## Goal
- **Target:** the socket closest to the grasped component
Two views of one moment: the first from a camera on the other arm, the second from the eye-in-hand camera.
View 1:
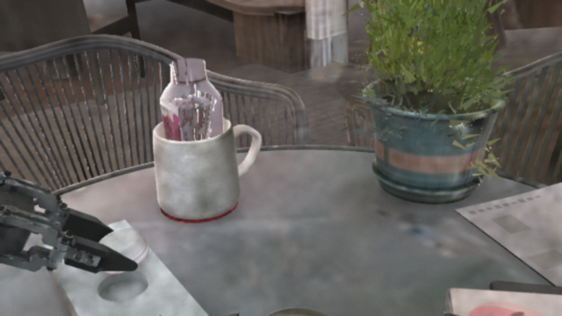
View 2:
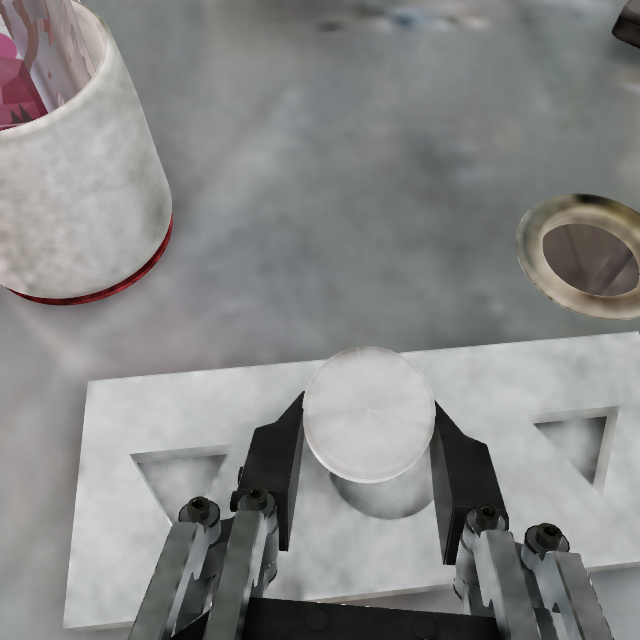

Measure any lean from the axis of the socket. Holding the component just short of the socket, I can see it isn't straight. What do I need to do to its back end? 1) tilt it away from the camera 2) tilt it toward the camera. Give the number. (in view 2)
1

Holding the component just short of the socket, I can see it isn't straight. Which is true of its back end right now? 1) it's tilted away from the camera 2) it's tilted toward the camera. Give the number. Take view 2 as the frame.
2

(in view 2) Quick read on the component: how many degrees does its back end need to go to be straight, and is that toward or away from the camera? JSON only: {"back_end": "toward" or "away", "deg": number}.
{"back_end": "away", "deg": 13}

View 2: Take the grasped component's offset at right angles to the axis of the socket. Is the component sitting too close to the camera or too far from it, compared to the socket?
Too far

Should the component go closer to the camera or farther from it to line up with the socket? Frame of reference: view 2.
Closer

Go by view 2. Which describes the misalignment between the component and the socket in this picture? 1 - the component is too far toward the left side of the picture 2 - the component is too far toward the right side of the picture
1
